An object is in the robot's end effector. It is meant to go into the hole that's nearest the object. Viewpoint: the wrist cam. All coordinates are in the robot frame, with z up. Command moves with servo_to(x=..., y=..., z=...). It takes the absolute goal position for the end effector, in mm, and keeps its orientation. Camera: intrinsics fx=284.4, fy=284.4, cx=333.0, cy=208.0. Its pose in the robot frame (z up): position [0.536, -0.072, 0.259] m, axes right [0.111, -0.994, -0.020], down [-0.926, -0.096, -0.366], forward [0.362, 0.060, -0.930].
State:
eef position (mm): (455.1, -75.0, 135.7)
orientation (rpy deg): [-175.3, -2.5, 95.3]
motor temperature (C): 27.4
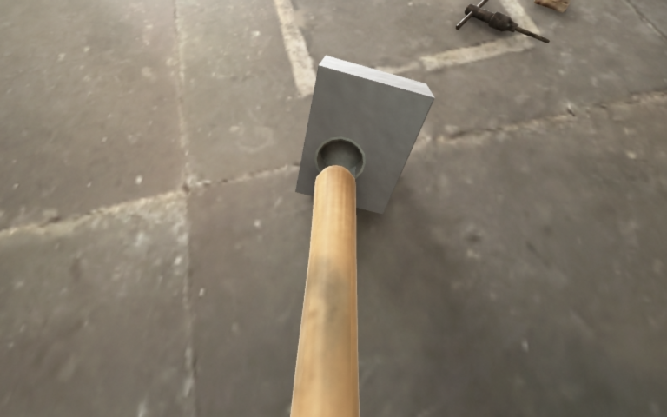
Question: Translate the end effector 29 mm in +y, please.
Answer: servo_to(x=455.1, y=-46.0, z=135.7)
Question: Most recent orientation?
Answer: [-175.3, -2.5, 95.3]
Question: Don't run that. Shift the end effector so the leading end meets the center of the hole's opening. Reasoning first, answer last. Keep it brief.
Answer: Now at (455.1, -75.0, 135.7)
Move by (9.0, -2.2, 7.4)
x: 455.1 + 9.0 = 464.1
y: -75.0 - 2.2 = -77.2
z: 135.7 + 7.4 = 143.1
So: servo_to(x=464.1, y=-77.2, z=143.1)
